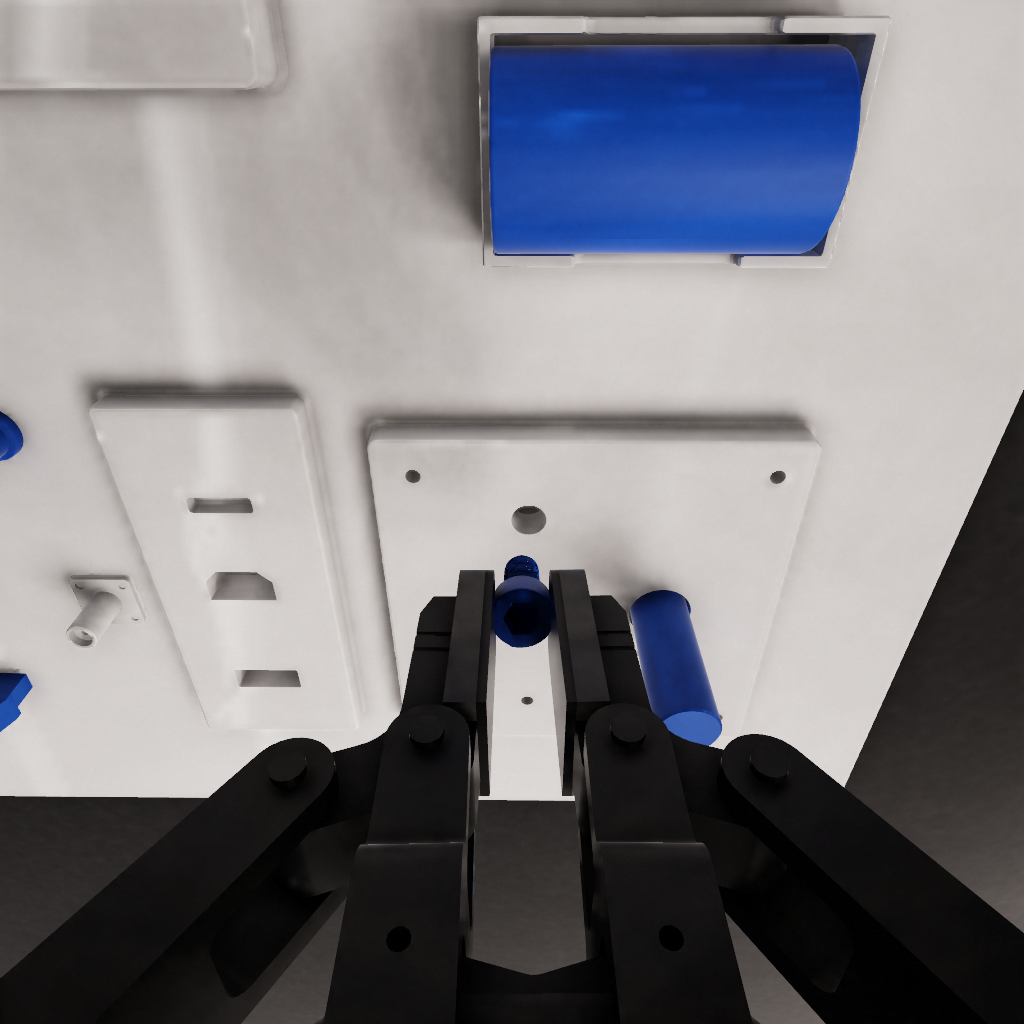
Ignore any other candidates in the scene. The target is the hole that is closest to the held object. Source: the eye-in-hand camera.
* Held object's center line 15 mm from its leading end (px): [521, 594]
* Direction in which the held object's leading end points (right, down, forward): [0.01, -0.25, 0.97]
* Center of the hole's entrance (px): [528, 520]
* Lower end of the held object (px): [521, 571]
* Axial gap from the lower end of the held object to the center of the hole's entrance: 20.7 mm
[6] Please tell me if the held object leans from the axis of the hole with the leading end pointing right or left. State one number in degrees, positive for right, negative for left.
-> 0
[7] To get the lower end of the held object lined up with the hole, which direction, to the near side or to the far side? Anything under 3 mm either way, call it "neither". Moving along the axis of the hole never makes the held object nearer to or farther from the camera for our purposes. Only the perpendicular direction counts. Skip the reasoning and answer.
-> neither
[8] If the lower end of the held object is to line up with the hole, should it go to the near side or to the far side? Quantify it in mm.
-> 0.0 mm
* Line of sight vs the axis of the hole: 35°
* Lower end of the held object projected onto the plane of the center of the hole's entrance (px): [521, 520]
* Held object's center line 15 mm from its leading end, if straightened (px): [521, 615]
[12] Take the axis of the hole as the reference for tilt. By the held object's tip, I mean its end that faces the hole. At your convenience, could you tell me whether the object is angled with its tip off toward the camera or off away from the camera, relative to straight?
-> Away
